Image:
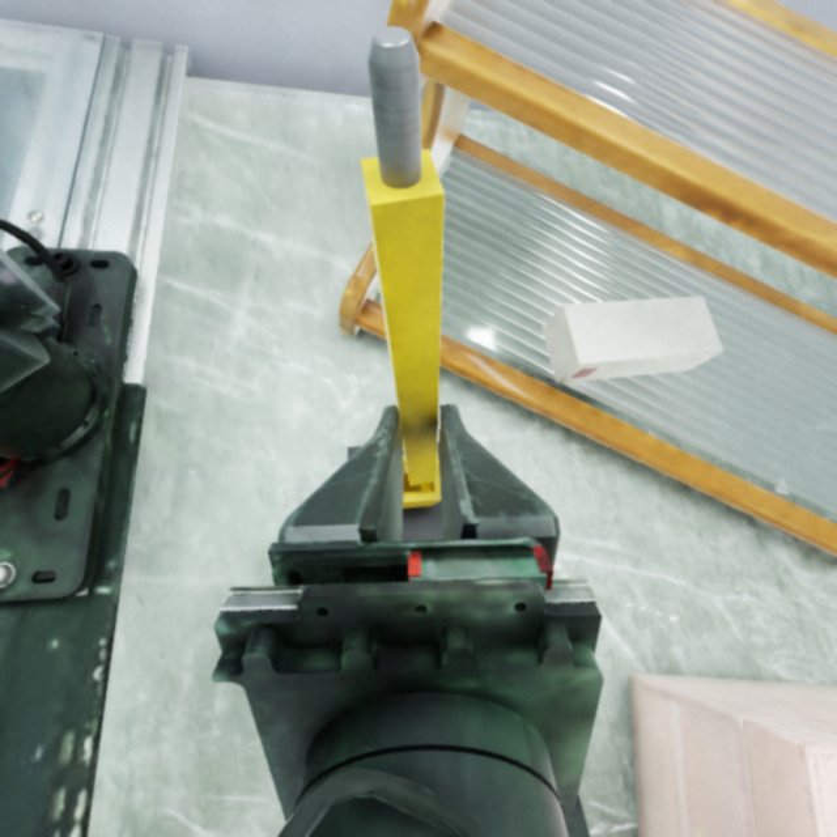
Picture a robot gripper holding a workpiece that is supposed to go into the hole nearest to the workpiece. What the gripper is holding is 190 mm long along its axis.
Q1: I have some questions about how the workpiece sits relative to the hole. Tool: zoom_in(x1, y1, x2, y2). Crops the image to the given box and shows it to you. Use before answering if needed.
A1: zoom_in(350, 400, 490, 540)
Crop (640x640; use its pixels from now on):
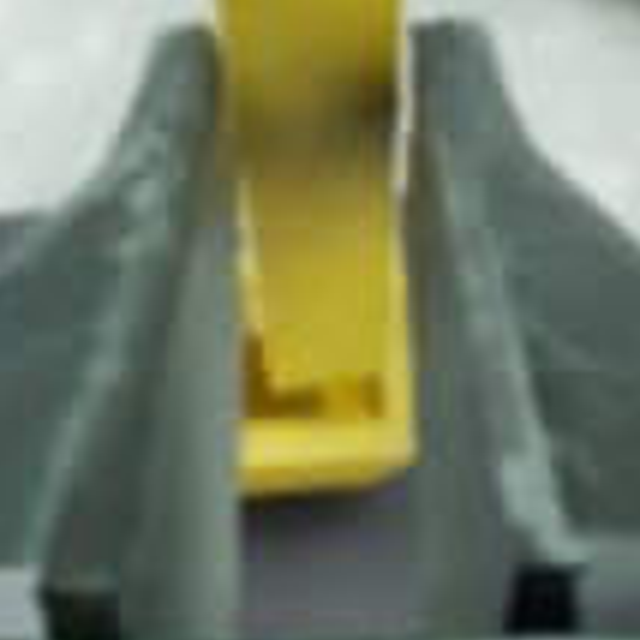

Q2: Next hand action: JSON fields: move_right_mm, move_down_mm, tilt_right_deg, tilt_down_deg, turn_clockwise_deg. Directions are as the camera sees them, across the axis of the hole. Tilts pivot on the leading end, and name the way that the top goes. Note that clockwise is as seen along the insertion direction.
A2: {"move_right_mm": -1.4, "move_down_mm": 1.7, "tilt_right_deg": 11, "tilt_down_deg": 9, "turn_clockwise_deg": 5}

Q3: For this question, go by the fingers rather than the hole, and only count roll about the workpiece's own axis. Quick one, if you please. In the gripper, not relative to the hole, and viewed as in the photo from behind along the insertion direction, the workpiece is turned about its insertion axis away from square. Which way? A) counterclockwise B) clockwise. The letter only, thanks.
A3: A

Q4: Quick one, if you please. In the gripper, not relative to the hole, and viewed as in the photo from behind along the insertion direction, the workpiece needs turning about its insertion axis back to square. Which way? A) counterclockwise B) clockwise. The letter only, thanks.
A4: B

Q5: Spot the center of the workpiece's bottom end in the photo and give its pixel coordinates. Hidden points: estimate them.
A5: (321, 332)

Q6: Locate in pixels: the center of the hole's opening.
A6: (303, 352)

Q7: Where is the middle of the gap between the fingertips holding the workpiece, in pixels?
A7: (317, 168)

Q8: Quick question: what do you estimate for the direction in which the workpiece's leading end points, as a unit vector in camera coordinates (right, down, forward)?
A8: [0.03, 0.45, 0.89]

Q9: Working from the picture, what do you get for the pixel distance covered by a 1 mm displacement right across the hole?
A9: 8.4

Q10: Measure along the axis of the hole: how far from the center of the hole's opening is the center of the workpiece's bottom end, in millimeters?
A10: Unclear from nearly end-on: roughly 0 to 15 mm. A look from the side would help.

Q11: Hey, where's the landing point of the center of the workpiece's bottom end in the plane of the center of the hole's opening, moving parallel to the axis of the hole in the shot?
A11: (315, 338)

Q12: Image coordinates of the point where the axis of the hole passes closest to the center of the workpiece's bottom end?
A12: (309, 346)
